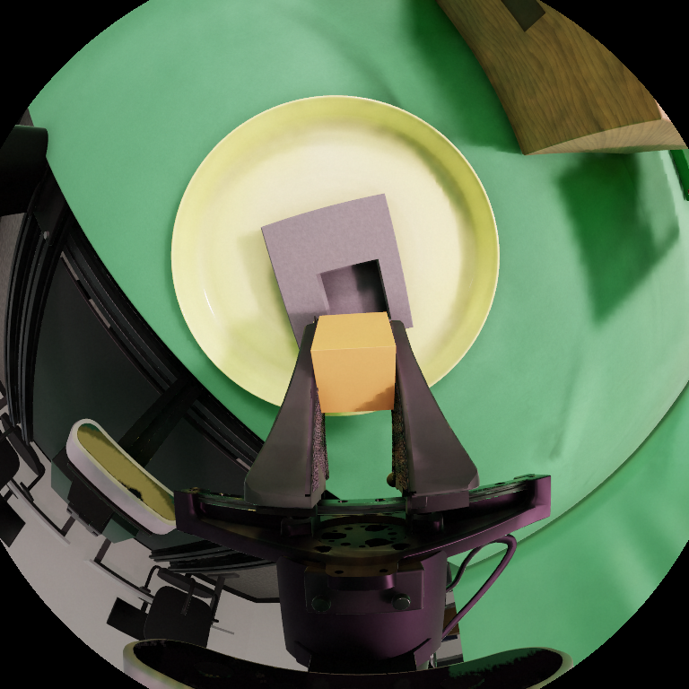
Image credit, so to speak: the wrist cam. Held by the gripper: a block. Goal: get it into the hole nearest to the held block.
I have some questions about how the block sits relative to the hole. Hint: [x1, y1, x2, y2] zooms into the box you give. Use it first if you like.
[230, 210, 470, 450]
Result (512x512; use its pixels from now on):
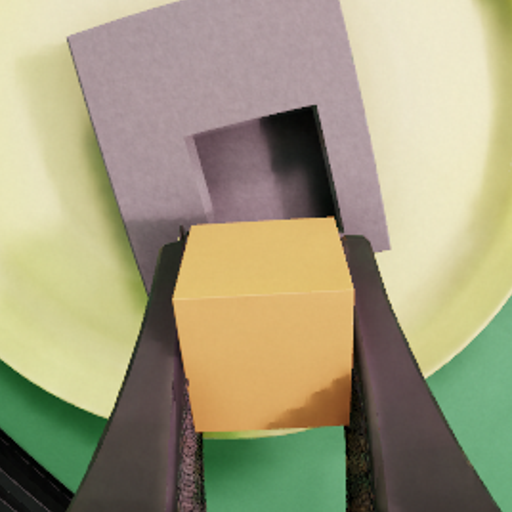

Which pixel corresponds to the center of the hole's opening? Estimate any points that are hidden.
[266, 185]

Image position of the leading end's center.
[266, 284]

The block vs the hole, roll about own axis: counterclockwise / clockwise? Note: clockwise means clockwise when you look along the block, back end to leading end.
Clockwise

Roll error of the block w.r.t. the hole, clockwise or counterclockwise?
Clockwise

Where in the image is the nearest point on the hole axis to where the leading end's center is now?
[267, 200]

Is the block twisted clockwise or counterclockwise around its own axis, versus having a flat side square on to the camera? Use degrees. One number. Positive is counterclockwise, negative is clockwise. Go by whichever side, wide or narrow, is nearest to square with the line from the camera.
2.5

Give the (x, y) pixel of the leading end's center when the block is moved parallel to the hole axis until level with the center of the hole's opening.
[265, 261]

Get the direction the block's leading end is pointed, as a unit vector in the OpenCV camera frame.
[0.02, -0.50, 0.87]

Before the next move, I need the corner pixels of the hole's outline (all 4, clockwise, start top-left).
[183, 136], [316, 104], [344, 233], [219, 262]

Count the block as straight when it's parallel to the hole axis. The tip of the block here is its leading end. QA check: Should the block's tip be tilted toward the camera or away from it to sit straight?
The tip should be tilted 7.4° away from the camera.

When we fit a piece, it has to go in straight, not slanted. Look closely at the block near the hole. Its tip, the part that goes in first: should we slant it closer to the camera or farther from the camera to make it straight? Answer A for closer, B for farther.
B

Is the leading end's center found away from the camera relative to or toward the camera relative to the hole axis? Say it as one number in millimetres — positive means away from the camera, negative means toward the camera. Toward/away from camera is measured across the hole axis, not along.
19

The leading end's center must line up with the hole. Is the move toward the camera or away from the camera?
Toward

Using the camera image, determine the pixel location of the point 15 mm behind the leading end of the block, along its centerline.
[267, 322]
